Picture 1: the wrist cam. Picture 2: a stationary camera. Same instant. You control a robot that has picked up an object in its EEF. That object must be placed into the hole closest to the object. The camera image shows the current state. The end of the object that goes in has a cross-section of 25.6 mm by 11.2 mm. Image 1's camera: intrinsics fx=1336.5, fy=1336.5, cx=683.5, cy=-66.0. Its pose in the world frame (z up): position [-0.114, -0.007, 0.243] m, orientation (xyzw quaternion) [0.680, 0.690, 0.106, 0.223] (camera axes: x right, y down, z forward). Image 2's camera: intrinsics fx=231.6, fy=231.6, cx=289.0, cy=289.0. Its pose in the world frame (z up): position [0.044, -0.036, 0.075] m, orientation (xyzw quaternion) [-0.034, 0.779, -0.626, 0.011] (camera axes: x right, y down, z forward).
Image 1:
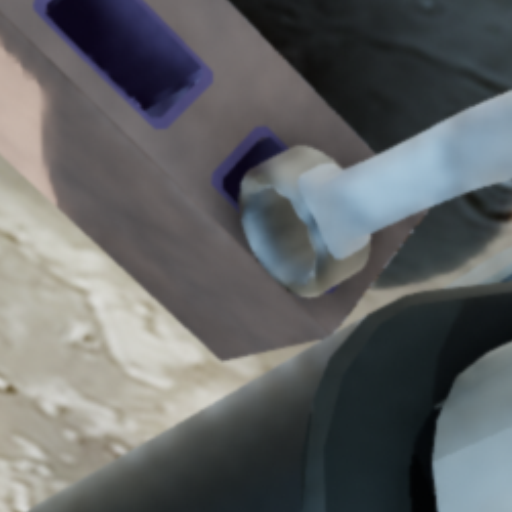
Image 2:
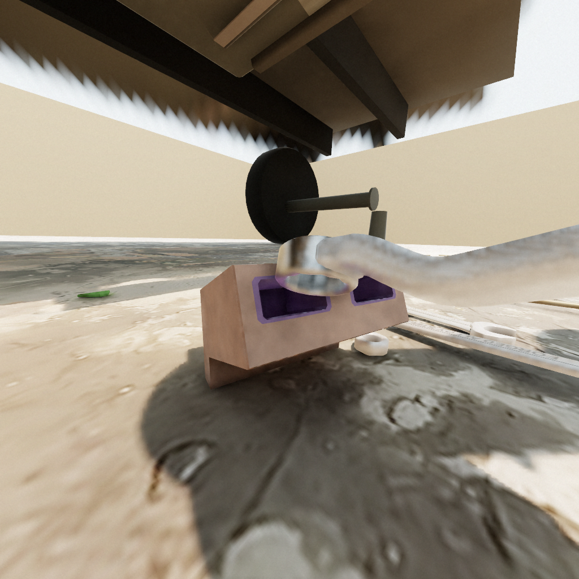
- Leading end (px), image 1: (272, 231)
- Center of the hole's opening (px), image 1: (294, 209)
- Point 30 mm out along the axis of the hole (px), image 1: (373, 180)
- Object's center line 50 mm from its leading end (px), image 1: (413, 183)
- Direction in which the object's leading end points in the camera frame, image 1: [-0.66, 0.31, 0.68]
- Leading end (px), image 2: (294, 277)
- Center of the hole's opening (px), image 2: (295, 295)
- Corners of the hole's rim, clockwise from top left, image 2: (257, 279), (321, 274), (328, 309), (263, 320)
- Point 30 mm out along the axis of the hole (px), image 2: (360, 278)
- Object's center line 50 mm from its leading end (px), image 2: (442, 222)
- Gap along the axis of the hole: 0.6 mm
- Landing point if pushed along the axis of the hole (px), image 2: (293, 278)
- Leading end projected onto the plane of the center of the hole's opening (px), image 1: (271, 232)
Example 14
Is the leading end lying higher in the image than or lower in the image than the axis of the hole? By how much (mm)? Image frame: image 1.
Lower, 2.5 mm
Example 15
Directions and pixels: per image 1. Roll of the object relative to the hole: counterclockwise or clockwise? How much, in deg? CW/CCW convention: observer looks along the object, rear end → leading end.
Clockwise, 20°
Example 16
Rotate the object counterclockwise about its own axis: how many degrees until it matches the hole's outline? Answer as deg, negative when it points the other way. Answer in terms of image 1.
20
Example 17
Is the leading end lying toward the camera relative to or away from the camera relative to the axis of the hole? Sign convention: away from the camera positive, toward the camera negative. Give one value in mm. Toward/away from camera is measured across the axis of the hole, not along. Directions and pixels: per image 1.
-5.9
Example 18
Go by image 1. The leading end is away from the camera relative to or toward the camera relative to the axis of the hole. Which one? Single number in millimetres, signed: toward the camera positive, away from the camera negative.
5.9
